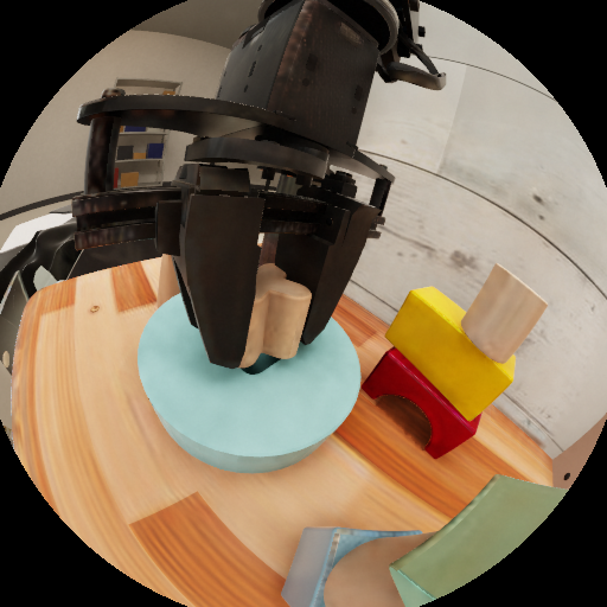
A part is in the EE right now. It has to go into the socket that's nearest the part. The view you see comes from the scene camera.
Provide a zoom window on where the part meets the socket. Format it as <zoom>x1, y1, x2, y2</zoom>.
<zoom>150, 250, 320, 420</zoom>
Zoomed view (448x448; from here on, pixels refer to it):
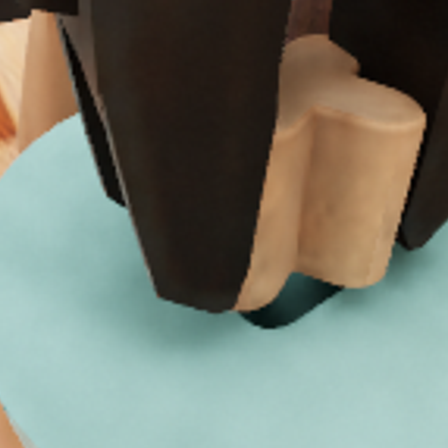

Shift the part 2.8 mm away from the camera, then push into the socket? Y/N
No. Tilt the part's top 3° right and 4° toward the camera, pivoting on its bottom. Turn it 23° counterclockwise, as seen from its top. Then make that move, and push it straight in.

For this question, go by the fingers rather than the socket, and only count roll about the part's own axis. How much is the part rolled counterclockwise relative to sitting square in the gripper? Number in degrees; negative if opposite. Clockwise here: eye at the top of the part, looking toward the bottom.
-10

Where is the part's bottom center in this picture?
(274, 234)

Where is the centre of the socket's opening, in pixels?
(272, 237)

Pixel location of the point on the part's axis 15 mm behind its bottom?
(285, 145)

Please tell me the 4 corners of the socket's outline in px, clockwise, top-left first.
(148, 218), (277, 161), (393, 253), (267, 341)

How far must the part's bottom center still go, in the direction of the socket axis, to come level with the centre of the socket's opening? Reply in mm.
3.6 mm

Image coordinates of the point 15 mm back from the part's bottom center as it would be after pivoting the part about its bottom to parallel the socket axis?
(290, 150)

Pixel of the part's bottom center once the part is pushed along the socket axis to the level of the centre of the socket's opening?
(271, 251)
